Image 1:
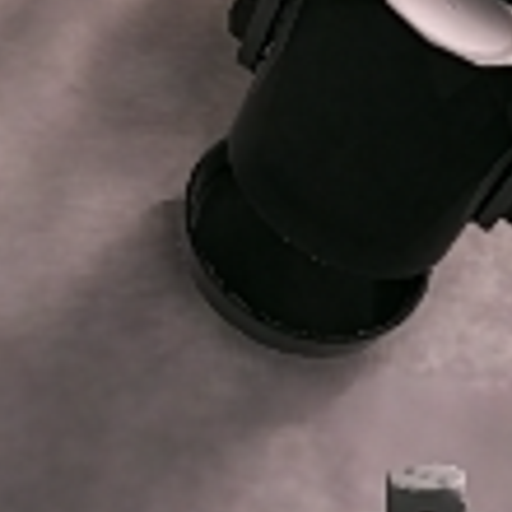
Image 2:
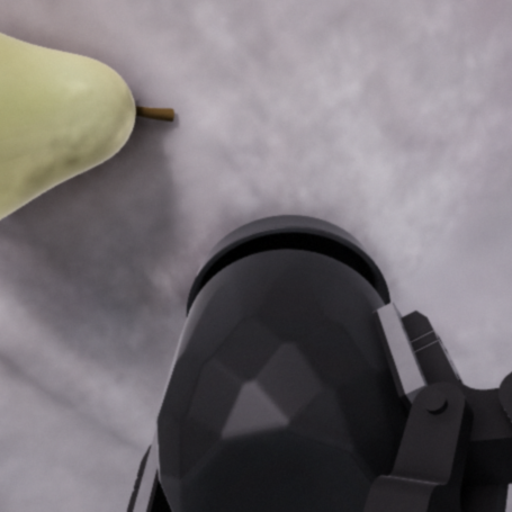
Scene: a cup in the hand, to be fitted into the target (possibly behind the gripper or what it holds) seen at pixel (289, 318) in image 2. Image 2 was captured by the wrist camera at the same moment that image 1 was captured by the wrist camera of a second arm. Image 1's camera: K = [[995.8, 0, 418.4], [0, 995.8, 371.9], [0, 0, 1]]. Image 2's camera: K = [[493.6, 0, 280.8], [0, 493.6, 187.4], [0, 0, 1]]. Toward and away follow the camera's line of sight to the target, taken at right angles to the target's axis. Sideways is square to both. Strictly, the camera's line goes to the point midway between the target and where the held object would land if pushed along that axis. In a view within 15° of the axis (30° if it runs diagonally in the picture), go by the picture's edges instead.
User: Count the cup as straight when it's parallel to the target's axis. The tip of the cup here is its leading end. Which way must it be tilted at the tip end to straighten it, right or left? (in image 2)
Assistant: left

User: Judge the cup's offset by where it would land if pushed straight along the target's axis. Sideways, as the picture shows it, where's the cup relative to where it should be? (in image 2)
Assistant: Too far left

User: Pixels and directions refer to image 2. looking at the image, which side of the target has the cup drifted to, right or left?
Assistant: left

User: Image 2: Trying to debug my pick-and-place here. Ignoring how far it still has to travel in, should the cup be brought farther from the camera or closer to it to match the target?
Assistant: Farther

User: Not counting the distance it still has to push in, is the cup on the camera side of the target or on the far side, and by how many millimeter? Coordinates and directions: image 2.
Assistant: On the camera side, 5 mm.

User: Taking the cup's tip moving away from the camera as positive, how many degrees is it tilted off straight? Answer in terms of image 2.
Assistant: 8.2°
